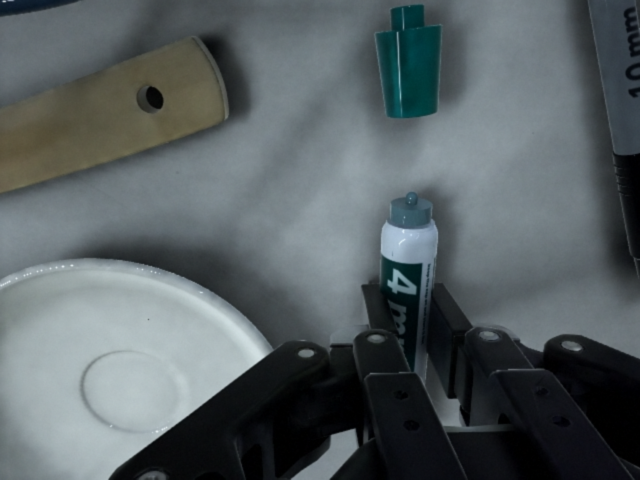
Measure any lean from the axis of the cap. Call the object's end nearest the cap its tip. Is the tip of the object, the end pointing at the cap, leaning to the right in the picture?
Yes
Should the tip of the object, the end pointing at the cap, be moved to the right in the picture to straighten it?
No
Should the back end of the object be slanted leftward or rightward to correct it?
It should be slanted rightward.
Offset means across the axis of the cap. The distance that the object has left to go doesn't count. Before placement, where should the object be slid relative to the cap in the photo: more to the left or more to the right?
It should be slid more to the right.
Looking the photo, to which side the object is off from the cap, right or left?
Left
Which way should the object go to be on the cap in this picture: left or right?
right
